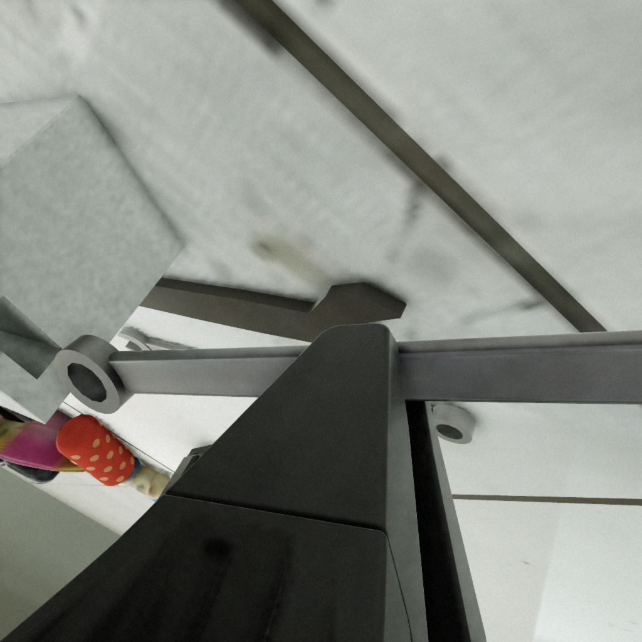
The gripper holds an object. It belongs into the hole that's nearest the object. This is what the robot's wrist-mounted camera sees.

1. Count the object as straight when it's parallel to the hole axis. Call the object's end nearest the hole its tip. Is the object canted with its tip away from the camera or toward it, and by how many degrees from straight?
Tip away from the camera, 5°

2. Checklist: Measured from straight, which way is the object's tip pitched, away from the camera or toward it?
The tip is pitched 5° away from the camera.

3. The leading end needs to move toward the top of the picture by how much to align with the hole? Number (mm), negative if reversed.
4.4

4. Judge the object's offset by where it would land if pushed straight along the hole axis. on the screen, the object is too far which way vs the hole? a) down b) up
a

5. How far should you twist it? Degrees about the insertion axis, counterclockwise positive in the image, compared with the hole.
+18

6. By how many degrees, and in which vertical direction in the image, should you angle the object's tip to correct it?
11° up

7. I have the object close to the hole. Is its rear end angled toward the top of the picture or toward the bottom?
Top

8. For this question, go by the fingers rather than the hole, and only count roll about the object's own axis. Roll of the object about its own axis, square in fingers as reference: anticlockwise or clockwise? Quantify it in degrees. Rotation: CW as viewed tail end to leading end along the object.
clockwise, 18°
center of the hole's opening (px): x=20, y=339
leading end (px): x=72, y=374
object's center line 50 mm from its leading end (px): x=238, y=372
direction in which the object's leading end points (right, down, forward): [-0.85, 0.06, 0.53]
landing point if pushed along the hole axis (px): x=17, y=356
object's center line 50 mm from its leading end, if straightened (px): x=238, y=429
